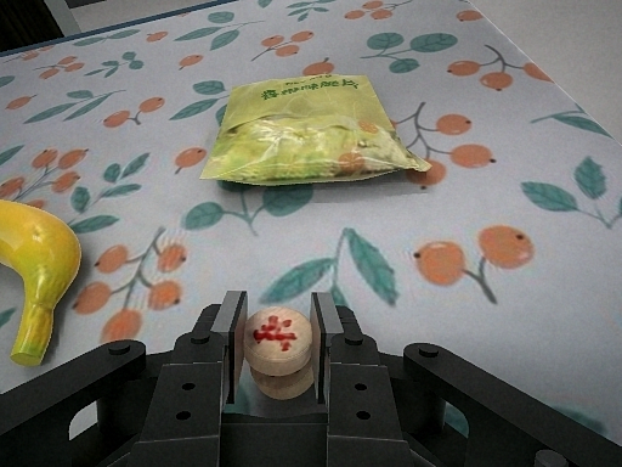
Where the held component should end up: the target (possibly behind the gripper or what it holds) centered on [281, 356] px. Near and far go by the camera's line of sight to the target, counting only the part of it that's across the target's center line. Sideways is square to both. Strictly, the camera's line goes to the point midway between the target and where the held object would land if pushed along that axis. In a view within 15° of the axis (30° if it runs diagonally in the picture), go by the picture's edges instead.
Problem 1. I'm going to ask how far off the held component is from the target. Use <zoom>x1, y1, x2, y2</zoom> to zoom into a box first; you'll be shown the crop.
<zoom>190, 290, 330, 430</zoom>
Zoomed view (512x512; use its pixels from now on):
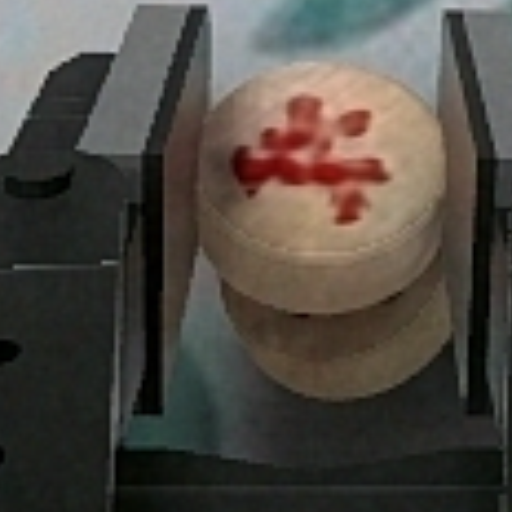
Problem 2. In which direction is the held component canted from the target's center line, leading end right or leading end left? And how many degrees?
17 degrees left
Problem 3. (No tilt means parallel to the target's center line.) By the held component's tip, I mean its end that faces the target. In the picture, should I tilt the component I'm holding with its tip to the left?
No
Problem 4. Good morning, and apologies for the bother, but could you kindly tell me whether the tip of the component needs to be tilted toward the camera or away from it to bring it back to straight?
Away
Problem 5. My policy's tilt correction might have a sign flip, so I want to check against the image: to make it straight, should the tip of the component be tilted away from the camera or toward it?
The tip should be tilted away from the camera.
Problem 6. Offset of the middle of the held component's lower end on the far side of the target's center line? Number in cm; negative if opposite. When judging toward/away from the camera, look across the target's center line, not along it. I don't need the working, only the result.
0.0
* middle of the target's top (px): (333, 244)
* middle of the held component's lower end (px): (321, 215)
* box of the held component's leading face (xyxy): [193, 121, 446, 321]
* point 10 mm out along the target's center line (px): (308, 193)
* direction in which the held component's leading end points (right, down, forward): [-0.06, 0.81, 0.58]
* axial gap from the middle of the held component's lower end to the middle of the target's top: 0.6 cm
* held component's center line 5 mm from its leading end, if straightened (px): (308, 188)
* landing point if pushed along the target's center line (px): (336, 246)
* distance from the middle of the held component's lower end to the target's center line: 0.0 cm
